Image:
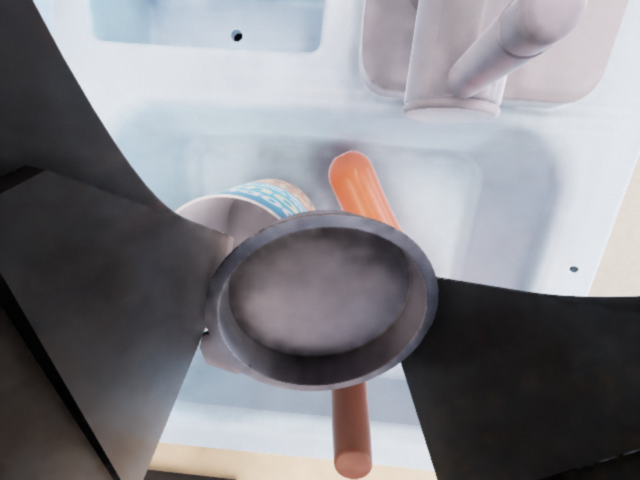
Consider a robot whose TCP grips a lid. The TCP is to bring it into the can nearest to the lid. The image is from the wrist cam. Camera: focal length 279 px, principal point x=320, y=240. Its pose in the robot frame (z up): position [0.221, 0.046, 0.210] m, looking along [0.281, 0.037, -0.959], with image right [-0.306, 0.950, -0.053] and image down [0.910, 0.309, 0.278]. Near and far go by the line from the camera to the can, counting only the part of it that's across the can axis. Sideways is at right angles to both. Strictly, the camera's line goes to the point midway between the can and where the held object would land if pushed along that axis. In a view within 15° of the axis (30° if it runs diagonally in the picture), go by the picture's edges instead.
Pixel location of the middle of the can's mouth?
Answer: x=230, y=271

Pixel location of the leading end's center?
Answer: x=321, y=293

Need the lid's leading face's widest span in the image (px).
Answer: 184 px

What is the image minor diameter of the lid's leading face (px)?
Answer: 144 px

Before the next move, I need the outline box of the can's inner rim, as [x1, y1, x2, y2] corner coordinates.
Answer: [157, 196, 303, 335]

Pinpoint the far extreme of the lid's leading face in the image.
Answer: x=281, y=350

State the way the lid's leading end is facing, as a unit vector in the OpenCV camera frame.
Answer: [-0.08, -0.49, 0.87]

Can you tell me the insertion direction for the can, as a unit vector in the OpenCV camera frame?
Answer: [0.05, -0.28, 0.96]

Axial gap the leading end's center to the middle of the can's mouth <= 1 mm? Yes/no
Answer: no

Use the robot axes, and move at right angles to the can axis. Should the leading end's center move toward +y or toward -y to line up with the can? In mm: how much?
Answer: -y, 36 mm

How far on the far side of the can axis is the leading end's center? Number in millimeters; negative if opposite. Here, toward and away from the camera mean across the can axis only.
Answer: -19

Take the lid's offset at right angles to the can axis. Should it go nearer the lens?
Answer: No

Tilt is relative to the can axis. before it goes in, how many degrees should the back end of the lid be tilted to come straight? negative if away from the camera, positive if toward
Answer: +8°

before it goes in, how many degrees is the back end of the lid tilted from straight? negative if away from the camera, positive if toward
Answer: -8°

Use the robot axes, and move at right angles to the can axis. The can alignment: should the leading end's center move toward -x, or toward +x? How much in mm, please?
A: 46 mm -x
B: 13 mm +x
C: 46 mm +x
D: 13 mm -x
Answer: B

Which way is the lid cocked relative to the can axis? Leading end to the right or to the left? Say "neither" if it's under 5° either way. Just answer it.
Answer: left

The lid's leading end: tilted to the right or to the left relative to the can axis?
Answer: left

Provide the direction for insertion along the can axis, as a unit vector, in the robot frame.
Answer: [0.00, 0.00, -1.00]

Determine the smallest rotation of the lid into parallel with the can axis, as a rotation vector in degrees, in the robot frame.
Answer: [11, -10, 0]
